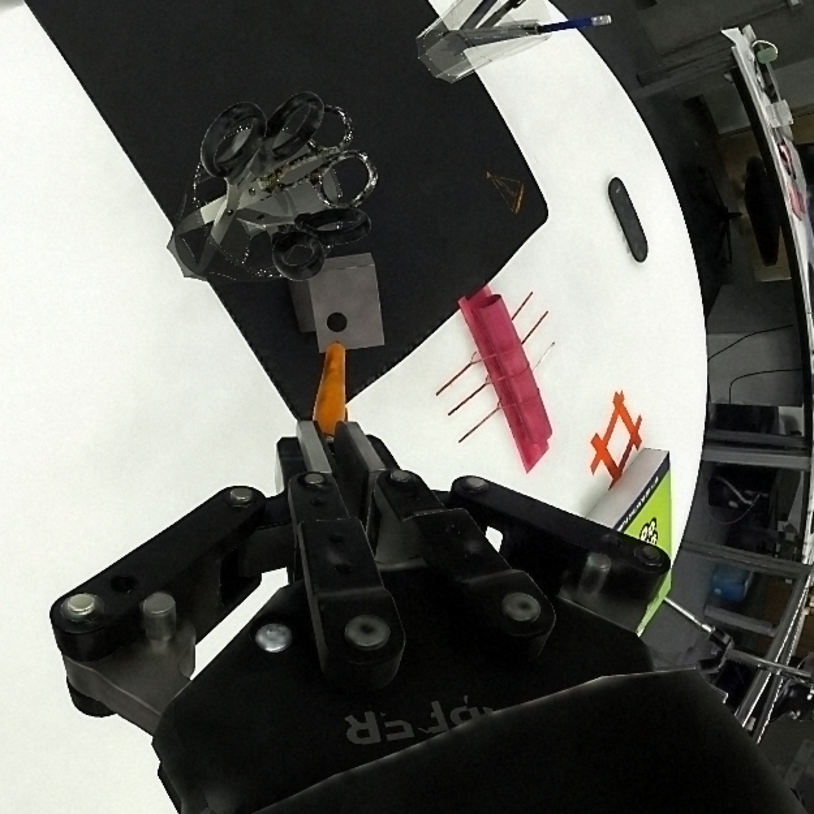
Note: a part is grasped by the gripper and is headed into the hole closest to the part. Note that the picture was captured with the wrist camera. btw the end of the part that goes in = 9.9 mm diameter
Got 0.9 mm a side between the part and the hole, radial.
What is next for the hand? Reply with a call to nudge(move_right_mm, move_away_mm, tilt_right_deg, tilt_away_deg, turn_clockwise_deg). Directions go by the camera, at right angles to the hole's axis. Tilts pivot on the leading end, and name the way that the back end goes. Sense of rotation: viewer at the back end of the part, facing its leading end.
nudge(-0.6, -7.9, 0, 0, 0)
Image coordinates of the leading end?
(336, 341)
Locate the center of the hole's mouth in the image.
(337, 322)
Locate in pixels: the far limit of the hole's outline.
(336, 332)
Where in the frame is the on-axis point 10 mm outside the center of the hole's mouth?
(336, 327)
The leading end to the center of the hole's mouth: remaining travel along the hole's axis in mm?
Unclear from this far: probably 0 to 23 mm. A closer look would help.
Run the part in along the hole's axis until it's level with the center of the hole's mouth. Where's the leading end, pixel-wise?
(337, 335)
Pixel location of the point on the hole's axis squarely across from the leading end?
(336, 328)
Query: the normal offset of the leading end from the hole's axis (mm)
8 mm
